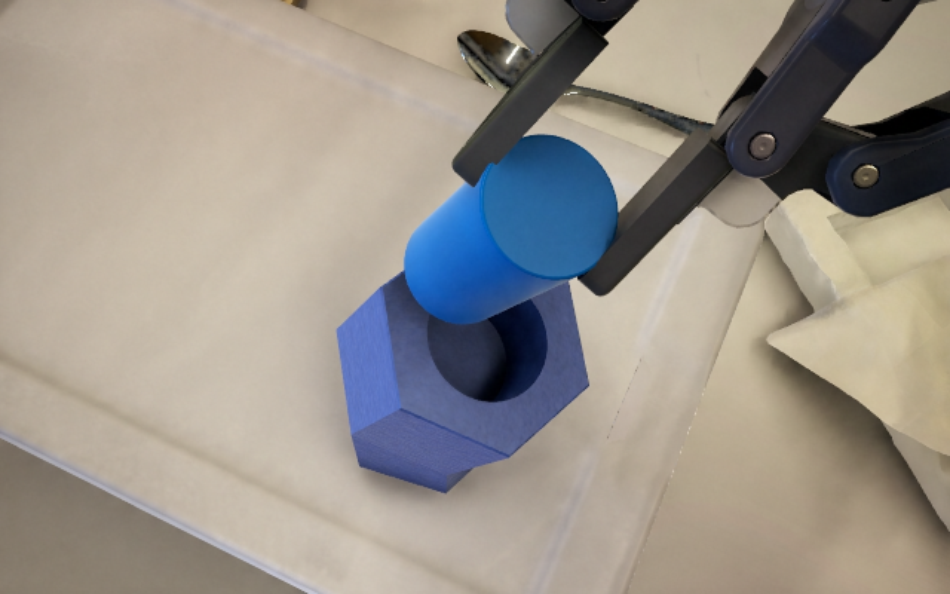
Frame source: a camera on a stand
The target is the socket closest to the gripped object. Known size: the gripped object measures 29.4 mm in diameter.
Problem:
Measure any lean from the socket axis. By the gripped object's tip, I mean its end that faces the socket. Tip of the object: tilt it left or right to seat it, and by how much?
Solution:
Left by 3°
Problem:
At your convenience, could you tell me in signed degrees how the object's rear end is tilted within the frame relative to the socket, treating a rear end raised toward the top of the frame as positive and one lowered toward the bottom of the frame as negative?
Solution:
-5°
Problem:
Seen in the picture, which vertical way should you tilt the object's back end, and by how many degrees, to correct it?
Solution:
Up, 5°
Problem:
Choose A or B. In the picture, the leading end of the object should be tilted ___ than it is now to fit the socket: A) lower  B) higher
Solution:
A
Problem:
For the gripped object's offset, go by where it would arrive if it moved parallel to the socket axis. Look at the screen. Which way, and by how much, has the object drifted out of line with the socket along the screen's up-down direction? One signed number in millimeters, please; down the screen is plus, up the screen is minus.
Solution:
-14.5 mm
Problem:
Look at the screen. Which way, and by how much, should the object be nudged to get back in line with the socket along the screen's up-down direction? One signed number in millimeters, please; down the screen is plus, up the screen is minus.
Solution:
+14.5 mm
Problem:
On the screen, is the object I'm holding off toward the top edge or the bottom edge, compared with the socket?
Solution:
top
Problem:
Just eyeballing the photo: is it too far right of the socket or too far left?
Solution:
It's too far left.
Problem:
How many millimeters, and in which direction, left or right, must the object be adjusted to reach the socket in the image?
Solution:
12.5 mm, right
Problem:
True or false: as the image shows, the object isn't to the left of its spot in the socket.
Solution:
False
